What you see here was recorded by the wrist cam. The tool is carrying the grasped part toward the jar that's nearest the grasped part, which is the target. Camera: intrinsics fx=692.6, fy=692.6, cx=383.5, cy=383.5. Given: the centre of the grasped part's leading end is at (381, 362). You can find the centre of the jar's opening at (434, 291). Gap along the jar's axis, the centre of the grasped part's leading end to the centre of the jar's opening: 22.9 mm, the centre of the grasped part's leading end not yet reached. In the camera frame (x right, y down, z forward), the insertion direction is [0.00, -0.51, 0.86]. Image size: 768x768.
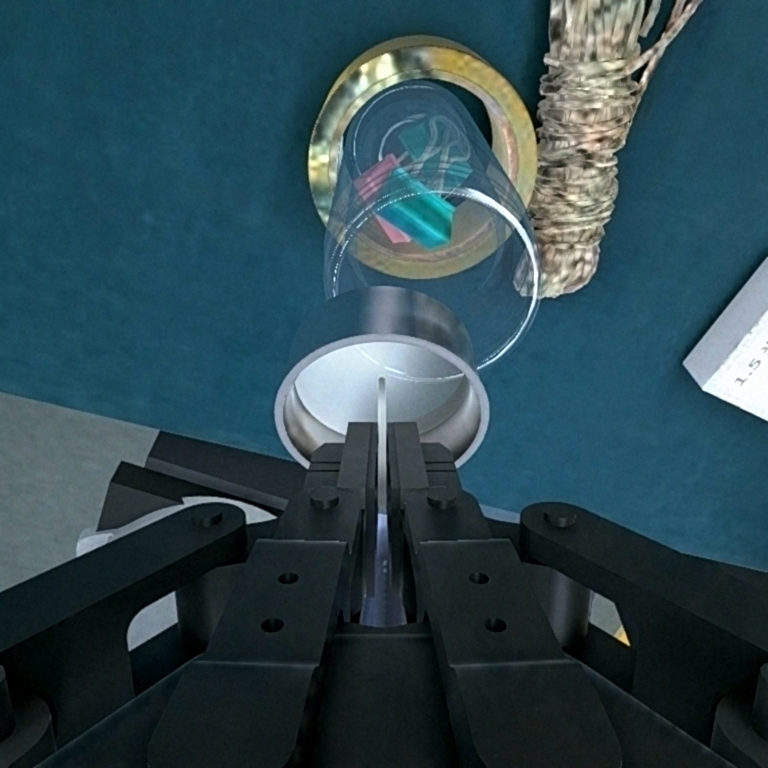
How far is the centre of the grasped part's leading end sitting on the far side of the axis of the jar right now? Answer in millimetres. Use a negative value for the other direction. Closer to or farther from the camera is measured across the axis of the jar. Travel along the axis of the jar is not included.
8.9
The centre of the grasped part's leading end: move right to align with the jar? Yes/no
Yes
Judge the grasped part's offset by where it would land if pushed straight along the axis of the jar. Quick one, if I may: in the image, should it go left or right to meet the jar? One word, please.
right
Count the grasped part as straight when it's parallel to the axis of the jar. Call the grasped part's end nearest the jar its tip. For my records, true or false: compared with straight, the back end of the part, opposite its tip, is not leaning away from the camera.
False
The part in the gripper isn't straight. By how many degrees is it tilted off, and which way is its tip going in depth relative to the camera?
10°, tip toward the camera
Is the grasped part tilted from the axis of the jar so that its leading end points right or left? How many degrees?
Right, 1°
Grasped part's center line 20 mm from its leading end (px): (382, 416)
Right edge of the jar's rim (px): (531, 284)
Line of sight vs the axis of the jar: 23°
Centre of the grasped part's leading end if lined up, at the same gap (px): (439, 327)
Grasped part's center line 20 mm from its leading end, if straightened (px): (381, 403)
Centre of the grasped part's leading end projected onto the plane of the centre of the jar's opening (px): (382, 324)
